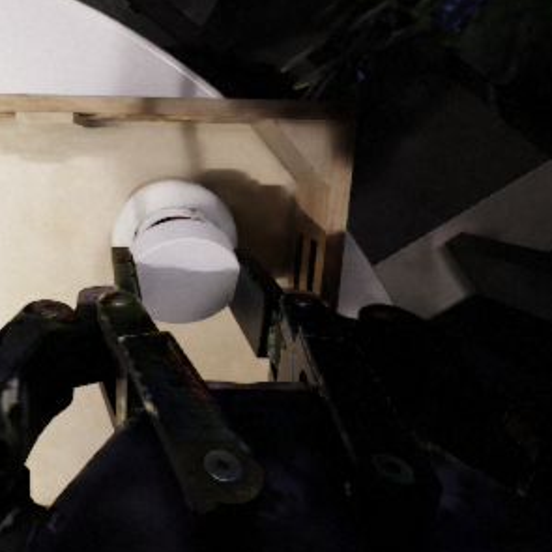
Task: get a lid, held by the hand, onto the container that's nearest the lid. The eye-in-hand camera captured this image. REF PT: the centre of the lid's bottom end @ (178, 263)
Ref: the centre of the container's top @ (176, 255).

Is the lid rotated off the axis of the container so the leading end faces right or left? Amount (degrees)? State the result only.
left, 6 degrees
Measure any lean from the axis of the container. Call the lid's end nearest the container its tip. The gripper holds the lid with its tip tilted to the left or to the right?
The tip is tilted to the left.
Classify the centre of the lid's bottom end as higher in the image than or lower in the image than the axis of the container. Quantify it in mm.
0 mm
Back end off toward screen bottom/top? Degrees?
Toward screen bottom, 25°
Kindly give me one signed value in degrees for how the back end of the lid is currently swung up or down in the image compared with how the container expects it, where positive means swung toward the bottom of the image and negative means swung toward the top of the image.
+25°
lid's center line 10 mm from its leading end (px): (183, 282)
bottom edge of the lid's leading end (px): (173, 303)
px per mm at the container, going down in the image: 2.5
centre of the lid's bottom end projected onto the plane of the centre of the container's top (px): (176, 255)
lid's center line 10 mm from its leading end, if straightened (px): (180, 270)
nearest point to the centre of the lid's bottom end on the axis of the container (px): (178, 262)
